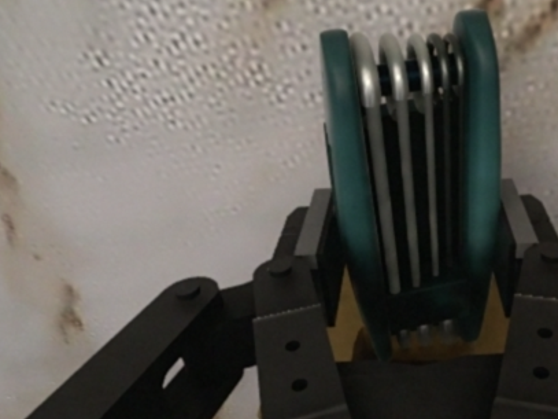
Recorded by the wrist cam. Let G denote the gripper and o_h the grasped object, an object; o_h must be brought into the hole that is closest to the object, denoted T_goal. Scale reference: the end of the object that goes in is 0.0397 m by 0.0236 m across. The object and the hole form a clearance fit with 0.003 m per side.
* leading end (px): [423, 338]
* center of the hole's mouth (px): [413, 358]
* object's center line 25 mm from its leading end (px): [421, 293]
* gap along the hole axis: 11.9 mm
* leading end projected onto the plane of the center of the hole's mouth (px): [425, 356]
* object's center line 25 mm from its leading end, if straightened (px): [420, 292]
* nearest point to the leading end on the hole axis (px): [411, 339]
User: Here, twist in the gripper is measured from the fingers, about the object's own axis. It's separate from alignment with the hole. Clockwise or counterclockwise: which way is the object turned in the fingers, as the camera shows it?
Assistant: counterclockwise
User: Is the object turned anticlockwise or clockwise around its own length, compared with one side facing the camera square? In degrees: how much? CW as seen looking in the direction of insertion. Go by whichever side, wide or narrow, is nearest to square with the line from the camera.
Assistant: 11 degrees anticlockwise
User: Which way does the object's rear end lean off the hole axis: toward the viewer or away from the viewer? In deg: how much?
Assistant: 1 degree toward
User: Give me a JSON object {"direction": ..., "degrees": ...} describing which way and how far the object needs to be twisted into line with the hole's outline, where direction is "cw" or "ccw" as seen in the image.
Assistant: {"direction": "cw", "degrees": 16}
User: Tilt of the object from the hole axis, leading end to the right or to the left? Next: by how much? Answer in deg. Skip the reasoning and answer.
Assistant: 1 degree left
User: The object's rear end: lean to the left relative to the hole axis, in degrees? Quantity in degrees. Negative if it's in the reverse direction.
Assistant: -1
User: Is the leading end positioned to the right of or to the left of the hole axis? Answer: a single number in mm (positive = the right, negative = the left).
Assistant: 4.4
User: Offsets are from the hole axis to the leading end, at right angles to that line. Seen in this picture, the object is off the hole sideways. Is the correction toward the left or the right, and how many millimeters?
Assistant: Toward the left, 4.4 mm
